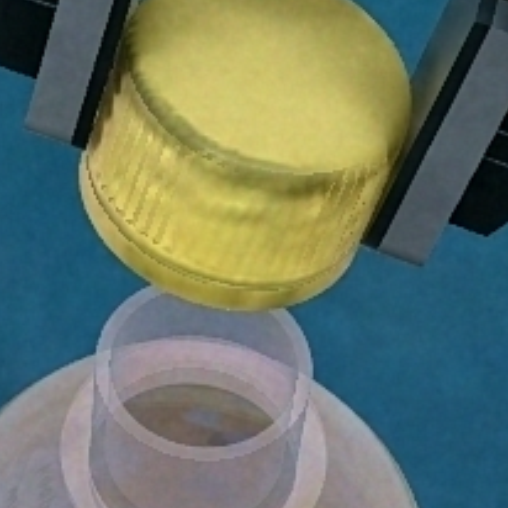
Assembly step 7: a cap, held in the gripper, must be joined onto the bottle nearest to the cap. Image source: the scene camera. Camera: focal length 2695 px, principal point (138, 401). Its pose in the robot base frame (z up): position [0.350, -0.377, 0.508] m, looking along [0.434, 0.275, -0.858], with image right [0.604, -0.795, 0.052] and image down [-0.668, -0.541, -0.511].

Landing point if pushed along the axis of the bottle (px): (199, 363)
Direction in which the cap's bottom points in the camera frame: [-0.22, 0.58, 0.78]

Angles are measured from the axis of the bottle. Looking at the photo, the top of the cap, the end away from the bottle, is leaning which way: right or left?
right

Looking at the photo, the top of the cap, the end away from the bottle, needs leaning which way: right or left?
left
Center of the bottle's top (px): (204, 365)
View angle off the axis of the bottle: 32°

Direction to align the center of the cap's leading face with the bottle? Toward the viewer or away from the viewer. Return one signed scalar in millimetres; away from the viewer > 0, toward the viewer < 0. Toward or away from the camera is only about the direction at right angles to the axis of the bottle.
-0.2

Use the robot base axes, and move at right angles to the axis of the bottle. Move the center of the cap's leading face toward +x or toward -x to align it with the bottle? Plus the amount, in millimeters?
+x, 0.1 mm
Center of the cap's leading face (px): (221, 195)

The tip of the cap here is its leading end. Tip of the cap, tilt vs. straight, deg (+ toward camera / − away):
7°

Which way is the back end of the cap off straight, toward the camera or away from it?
Away from the camera, by 7°.

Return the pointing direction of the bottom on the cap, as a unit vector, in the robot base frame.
[-0.18, 0.08, -0.98]

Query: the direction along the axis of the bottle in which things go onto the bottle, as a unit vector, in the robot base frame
[0.00, 0.00, -1.00]
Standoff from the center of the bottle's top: 33.7 mm
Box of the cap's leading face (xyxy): [80, 85, 361, 311]
